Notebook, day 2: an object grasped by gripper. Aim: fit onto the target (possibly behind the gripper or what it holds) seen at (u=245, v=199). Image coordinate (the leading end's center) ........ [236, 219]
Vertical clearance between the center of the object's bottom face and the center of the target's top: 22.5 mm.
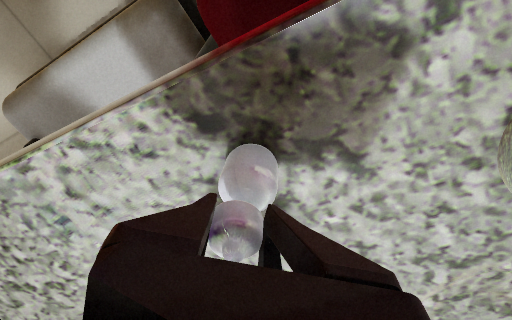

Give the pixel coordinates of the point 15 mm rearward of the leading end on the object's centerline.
[234, 246]

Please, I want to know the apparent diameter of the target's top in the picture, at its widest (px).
35

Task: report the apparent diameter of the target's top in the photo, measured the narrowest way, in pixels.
27

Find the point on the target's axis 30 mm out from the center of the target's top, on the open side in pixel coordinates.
[236, 245]

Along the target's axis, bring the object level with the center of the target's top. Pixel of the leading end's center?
[243, 187]

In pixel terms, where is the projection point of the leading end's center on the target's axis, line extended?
[238, 232]

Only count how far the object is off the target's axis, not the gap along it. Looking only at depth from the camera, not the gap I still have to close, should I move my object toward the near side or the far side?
Toward the far side.

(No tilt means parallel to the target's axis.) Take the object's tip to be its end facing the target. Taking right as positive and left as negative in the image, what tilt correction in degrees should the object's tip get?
5°

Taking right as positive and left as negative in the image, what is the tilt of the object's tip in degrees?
-5°
